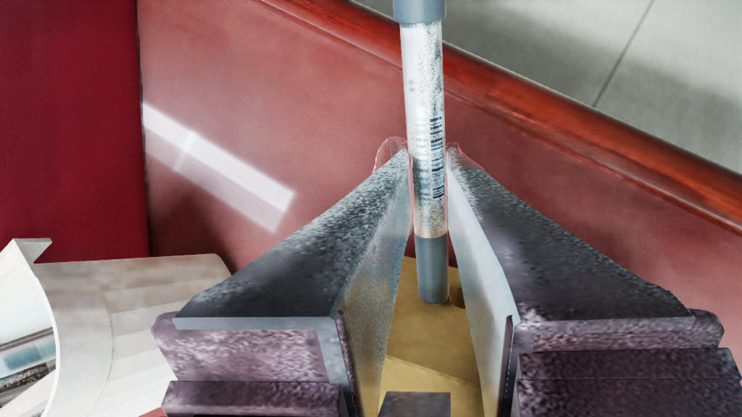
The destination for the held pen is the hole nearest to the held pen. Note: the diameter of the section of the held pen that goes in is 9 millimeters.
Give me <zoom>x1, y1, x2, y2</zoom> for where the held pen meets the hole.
<zoom>360, 170, 530, 340</zoom>
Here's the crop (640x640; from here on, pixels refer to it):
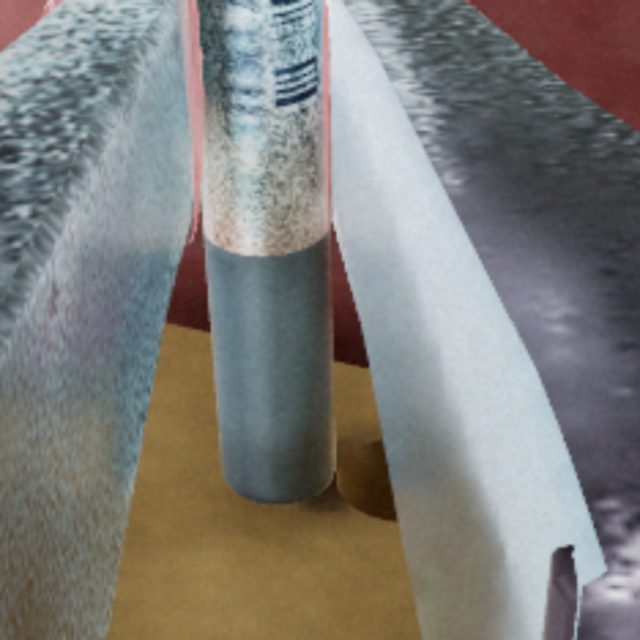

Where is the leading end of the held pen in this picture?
(278,475)

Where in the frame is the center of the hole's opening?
(408,478)

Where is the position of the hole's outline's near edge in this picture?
(412,522)

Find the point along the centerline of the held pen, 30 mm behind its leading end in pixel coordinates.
(261,129)

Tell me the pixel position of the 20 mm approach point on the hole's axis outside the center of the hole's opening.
(398,256)

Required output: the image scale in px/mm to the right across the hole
13.1

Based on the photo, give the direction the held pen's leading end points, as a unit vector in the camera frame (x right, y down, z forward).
[0.09, 0.88, 0.47]

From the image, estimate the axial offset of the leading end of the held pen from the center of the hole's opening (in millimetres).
2.2 mm

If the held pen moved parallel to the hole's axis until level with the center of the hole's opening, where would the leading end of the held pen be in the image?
(280,498)

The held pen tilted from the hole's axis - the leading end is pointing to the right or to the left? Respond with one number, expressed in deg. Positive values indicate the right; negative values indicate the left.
-1

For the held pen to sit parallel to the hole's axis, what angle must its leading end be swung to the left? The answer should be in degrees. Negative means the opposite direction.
-1

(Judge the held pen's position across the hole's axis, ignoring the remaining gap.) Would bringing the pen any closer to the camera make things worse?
Yes

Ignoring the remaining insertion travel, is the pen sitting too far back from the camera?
No.

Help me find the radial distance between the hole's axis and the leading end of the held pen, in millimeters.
10.0 mm

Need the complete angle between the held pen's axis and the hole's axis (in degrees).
1 degree
